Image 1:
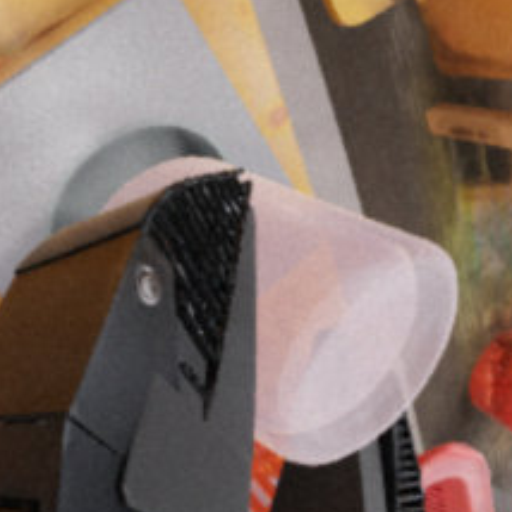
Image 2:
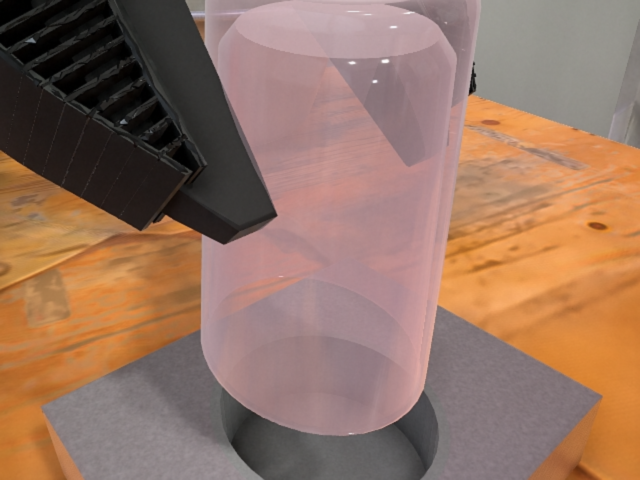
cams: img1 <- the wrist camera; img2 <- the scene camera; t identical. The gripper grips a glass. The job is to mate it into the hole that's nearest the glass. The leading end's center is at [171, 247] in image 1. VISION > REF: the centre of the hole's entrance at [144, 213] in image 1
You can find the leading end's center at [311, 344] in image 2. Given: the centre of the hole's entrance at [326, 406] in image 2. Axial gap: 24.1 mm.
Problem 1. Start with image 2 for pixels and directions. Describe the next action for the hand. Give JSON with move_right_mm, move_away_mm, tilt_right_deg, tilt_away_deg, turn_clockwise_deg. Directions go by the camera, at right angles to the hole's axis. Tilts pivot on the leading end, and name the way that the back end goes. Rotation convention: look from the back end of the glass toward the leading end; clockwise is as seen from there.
{"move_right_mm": 4.2, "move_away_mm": 0.4, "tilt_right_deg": -3, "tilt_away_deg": 3, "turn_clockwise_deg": 0}
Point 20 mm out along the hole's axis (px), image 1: [167, 231]
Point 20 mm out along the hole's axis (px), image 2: [326, 354]
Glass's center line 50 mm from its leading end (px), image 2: [322, 181]
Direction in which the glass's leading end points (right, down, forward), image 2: [-0.06, 0.84, 0.54]
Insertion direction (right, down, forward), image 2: [0.00, 0.87, 0.49]
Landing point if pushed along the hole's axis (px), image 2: [312, 407]
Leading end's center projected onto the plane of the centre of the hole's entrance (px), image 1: [143, 224]
